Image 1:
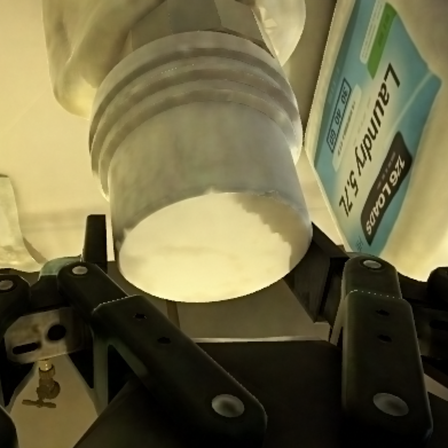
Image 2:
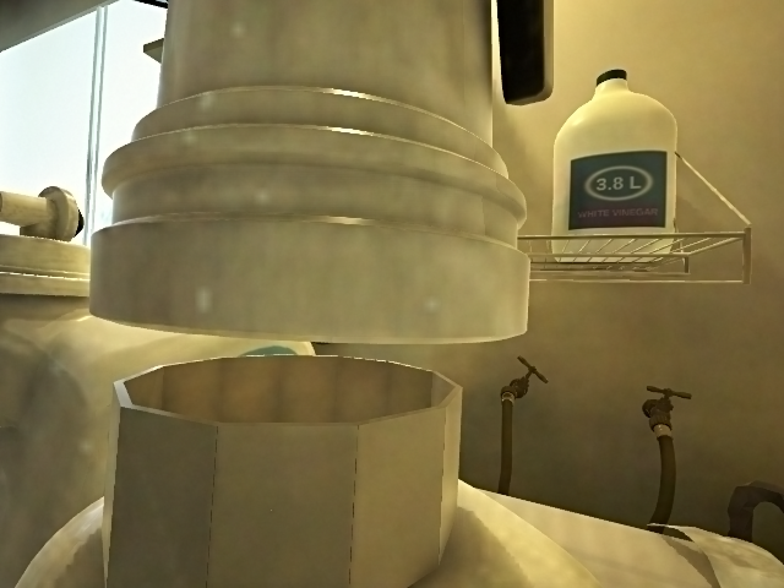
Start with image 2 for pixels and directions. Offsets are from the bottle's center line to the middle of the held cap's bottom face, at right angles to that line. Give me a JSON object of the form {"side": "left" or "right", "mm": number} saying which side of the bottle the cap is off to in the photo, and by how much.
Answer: {"side": "right", "mm": 3.5}
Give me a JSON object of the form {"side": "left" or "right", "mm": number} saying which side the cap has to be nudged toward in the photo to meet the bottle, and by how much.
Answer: {"side": "left", "mm": 3.5}
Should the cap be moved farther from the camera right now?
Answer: Yes
